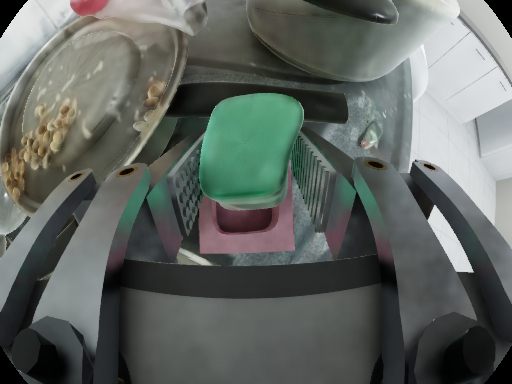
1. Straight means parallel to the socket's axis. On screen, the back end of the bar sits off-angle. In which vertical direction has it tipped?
Down
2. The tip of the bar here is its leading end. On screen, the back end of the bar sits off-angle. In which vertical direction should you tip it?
Up
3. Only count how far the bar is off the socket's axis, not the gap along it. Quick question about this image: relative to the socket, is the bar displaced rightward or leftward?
It's displaced rightward.
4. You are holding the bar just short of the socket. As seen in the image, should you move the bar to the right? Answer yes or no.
No
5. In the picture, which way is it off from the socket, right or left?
right
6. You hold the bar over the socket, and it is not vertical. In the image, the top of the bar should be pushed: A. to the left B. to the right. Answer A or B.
B
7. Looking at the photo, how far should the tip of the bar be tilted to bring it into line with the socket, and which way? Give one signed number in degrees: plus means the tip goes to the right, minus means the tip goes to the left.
-5°
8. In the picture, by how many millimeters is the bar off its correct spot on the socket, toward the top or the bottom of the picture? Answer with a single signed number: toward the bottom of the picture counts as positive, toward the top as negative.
-12.5 mm
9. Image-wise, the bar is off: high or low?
High
